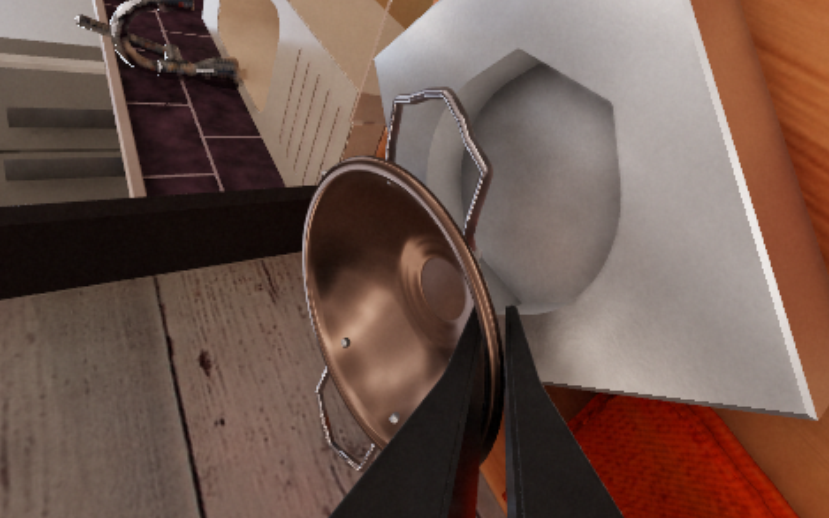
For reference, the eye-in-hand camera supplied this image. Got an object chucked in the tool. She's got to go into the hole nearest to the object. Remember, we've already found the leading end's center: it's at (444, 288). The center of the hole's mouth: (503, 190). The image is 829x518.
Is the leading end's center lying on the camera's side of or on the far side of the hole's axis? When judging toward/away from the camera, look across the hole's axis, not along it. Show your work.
Leading end at (444, 288), hole at (503, 190)
Gap along the axis ≈ 15.1 mm
Pushed straight in, it lands at (475, 280)
Its miss has a component of 45.8 px away from the camera
Scale that way ≈ 1.94 px/mm
Offset = 45.8 / 1.94 = 23.6 mm
Final answer: far side
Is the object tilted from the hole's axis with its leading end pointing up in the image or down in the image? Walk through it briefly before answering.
Leading end at (444, 288)
30 mm back along its center line: (374, 316)
If it were straight, that would be at (372, 307)
The difference has a component of 9.0 px down in the image
At about 3.24 px/mm, that's 9.0 / 3.24 = 2.8 mm
Its back end leans asin(2.8 / 30) = 5° that way, so its leading end points up in the image
Final answer: up
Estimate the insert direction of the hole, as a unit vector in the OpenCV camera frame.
[0.78, -0.06, 0.62]
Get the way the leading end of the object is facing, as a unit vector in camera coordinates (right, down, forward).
[0.76, -0.15, 0.64]
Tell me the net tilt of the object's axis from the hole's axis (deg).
5
